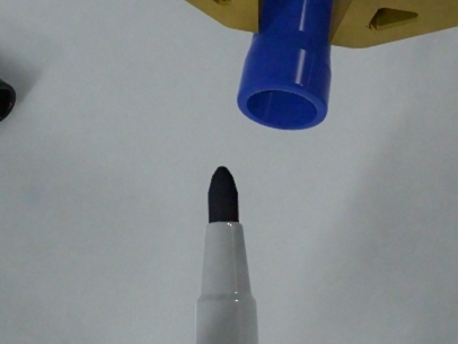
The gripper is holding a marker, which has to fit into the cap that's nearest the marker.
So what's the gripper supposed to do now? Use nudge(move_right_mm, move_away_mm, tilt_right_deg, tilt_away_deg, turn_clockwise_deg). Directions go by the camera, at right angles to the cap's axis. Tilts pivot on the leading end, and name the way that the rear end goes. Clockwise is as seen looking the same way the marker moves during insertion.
nudge(7.5, 0.2, -11, -7, 0)
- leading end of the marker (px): [222, 166]
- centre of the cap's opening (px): [281, 109]
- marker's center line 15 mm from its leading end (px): [225, 267]
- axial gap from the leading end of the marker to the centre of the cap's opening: 10.4 mm
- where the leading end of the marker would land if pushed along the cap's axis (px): [232, 100]
